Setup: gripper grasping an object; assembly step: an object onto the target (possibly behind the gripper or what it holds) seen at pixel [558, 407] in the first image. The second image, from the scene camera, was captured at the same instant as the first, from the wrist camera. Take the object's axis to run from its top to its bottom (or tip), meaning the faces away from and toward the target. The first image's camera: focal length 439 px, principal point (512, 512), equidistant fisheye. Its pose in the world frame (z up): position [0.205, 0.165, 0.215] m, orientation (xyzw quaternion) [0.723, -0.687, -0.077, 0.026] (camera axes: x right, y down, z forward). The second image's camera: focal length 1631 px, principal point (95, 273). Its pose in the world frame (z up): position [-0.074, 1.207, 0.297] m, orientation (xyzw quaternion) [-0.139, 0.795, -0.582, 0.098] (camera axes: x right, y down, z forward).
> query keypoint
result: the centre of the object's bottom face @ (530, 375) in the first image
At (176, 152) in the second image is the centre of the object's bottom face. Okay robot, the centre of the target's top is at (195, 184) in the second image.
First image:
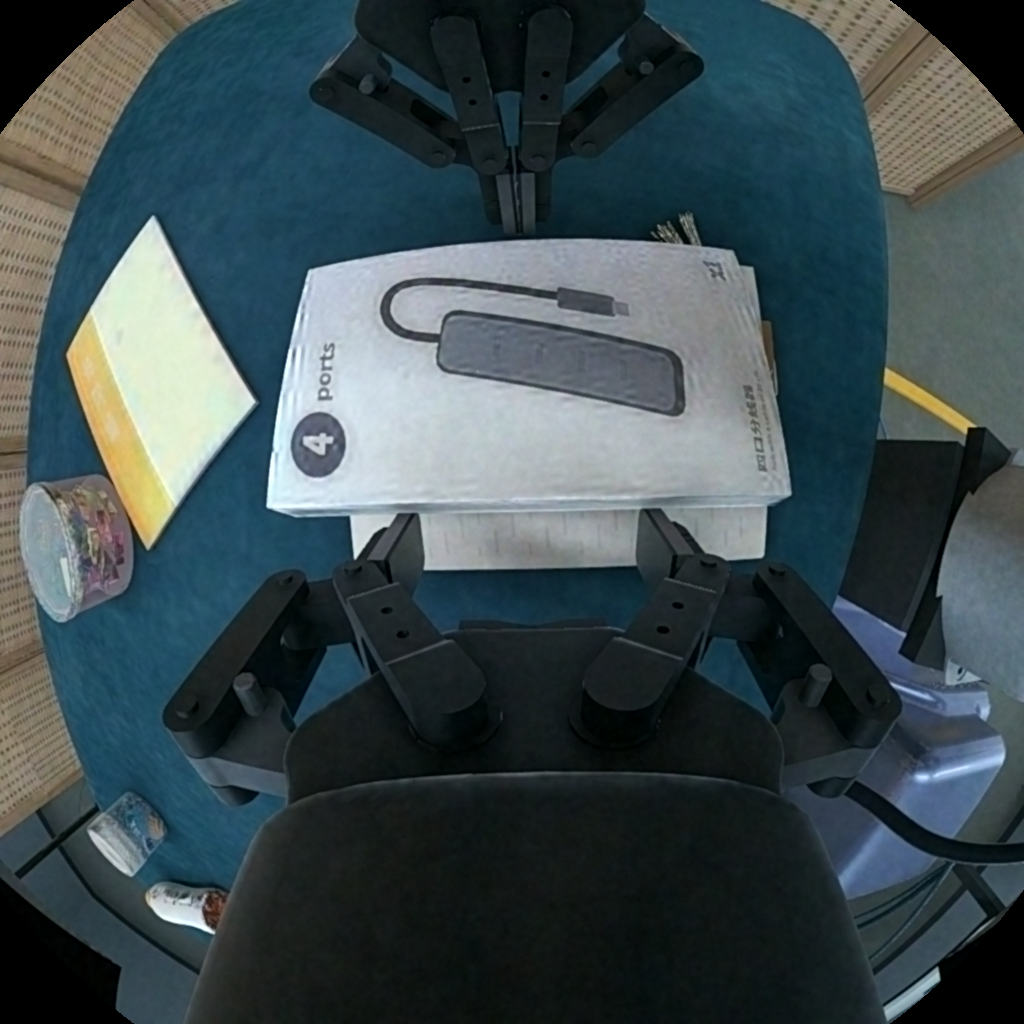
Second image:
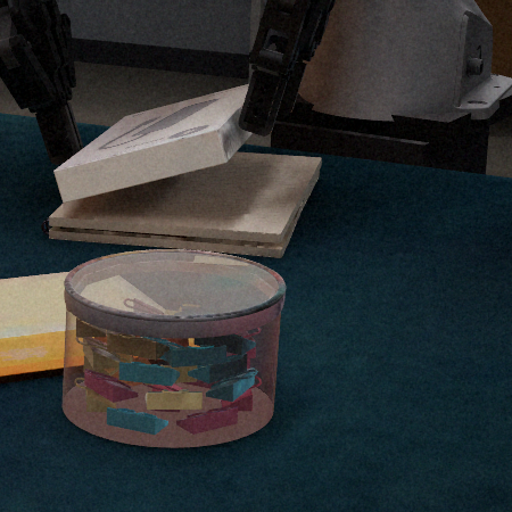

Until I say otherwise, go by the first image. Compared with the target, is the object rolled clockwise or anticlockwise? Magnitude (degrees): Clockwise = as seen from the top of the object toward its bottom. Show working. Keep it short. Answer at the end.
Across its bottom, its midline runs from (308, 393) to (754, 380)
Matched to the target, that would run from (308, 395) to (754, 378)
So it's rolled about 0°
Final answer: 0°
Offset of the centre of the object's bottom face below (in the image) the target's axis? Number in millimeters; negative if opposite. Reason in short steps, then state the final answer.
Bottom at (530, 375), target at (558, 407)
Gap along the axis ≈ 24.9 mm
Pushed straight on, it lands at (532, 384)
Its miss has a component of 23.6 px toward the top of the picture
Scale that way ≈ 2.16 px/mm
Offset = 23.6 / 2.16 = 10.9 mm
Final answer: -10.9
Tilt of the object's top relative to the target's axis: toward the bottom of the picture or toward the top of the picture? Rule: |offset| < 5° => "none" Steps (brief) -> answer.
Bottom at (530, 375)
20 mm back along its center line: (528, 349)
If it were straight, that would be at (528, 365)
The difference has a component of 16.5 px toward the top of the picture
At about 2.7 px/mm, that's 16.5 / 2.7 = 6.1 mm
Its top leans asin(6.1 / 20) = 18° that way, so its bottom points toward the bottom of the picture
Final answer: up
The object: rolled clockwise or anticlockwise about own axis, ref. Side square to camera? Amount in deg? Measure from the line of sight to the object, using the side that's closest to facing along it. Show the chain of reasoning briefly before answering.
Across its bottom, its midline runs from (308, 393) to (754, 380)
Square to the camera, that would run from (307, 397) to (753, 375)
So it's rolled about 1° clockwise
Final answer: 1° clockwise
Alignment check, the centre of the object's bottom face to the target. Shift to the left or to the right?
right
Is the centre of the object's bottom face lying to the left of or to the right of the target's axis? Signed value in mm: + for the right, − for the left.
-11.8
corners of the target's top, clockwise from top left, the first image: (341, 282), (753, 266), (766, 558), (354, 570)
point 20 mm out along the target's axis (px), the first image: (559, 403)
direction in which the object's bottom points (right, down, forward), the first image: [0.06, 0.16, 0.98]
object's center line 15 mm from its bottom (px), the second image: (170, 130)
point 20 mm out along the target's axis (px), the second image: (196, 156)
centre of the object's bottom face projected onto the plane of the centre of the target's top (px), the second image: (175, 187)
